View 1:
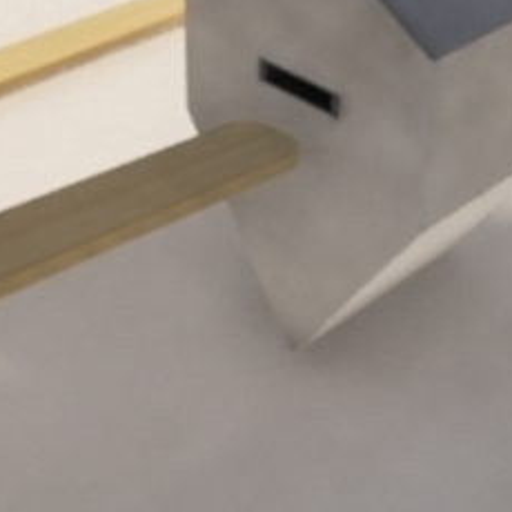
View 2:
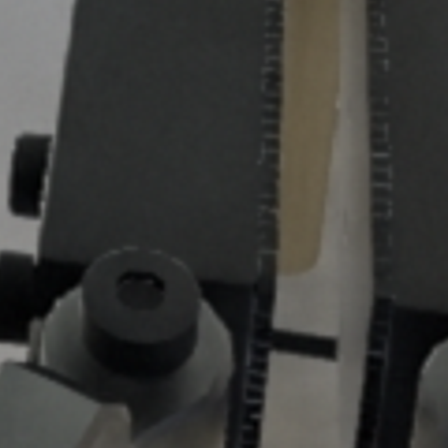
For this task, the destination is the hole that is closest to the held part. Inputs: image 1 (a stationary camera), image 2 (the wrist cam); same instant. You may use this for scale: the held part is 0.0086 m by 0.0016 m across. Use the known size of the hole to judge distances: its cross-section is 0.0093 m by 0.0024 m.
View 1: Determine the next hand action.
Swing the held part's back end 3.4° down in the image and 4.0° farther from the camera, pivoting on its leading end. Shift the held part 3.7 mm up in the image and 3.3 mm farther from the camera. Then guide it straight in.
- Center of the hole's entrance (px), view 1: [298, 87]
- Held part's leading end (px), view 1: [279, 138]
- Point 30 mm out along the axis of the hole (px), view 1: [56, 202]
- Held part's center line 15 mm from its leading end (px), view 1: [161, 186]
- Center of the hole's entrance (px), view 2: [314, 346]
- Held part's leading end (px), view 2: [267, 265]
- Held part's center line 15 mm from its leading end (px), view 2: [280, 141]
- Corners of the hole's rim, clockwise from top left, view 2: [262, 328], [367, 344], [367, 364], [261, 348]
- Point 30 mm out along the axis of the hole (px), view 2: [350, 75]
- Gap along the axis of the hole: 7.7 mm
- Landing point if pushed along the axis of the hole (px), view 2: [259, 331]
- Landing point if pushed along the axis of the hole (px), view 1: [333, 110]
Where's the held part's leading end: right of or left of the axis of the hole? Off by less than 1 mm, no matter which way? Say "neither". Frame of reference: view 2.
Left
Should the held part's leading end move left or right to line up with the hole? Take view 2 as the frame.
Right
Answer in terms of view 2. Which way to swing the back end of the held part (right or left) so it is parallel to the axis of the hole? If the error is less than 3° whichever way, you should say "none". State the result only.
none
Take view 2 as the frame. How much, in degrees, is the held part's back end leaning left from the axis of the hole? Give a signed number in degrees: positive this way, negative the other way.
+0.4
